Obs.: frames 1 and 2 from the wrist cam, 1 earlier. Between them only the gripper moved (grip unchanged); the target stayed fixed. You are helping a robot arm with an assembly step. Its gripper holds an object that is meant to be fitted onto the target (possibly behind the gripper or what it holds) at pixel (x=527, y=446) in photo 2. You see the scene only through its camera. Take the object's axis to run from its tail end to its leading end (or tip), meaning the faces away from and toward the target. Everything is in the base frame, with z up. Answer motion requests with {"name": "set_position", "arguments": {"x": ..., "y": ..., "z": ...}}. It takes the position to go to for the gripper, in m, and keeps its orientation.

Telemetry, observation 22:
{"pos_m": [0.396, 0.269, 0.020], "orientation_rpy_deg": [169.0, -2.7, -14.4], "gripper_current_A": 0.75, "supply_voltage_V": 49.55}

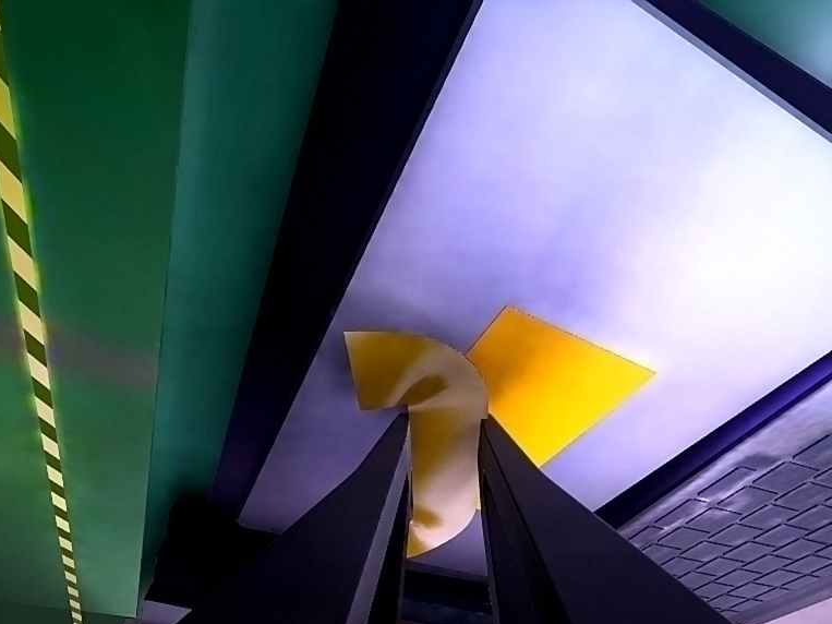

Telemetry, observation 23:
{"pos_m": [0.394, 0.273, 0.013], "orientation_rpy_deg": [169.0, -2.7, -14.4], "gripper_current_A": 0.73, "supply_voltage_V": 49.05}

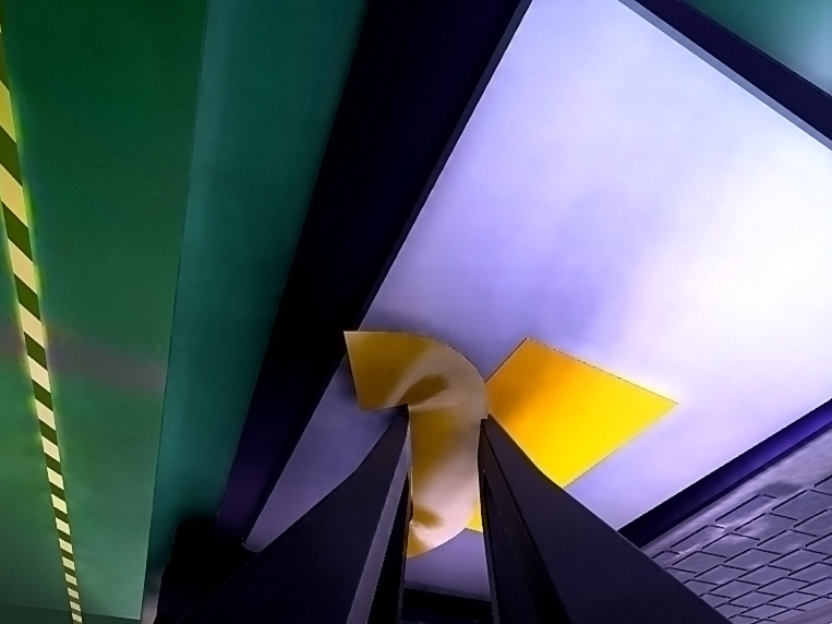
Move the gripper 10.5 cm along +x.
{"name": "set_position", "arguments": {"x": 0.499, "y": 0.273, "z": 0.013}}
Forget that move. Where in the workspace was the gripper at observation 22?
[0.396, 0.269, 0.020]
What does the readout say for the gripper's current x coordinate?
0.394 m
